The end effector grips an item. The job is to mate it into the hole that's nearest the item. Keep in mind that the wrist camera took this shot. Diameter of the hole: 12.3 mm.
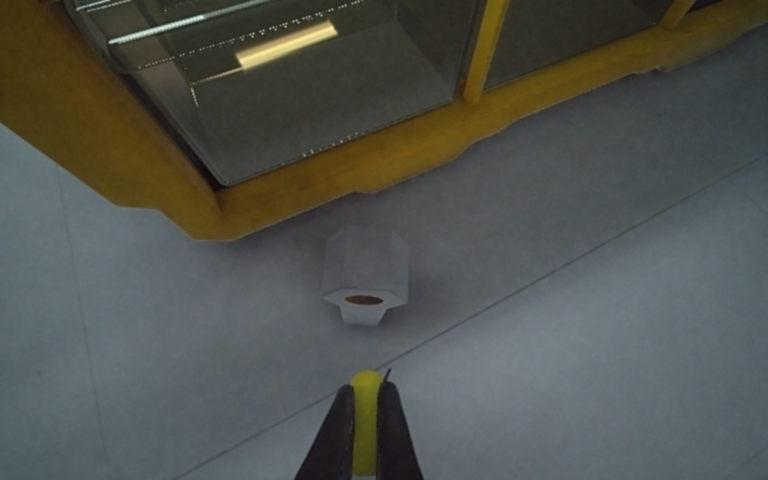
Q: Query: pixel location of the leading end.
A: (368, 370)
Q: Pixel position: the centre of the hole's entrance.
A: (364, 300)
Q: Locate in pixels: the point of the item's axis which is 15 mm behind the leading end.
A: (366, 428)
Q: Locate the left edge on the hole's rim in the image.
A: (344, 299)
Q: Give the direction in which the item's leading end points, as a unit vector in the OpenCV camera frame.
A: [0.04, -0.95, 0.30]
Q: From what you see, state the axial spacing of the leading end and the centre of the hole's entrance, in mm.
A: 20.9
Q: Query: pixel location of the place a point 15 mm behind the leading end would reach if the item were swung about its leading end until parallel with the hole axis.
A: (365, 429)
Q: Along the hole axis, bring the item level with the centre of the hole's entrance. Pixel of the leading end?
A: (372, 298)
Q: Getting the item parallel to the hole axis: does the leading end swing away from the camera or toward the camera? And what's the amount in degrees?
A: 7 degrees away
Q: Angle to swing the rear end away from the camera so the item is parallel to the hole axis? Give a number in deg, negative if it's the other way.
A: -7
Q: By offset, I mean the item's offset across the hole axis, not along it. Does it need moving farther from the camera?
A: Yes.
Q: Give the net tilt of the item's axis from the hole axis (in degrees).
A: 7
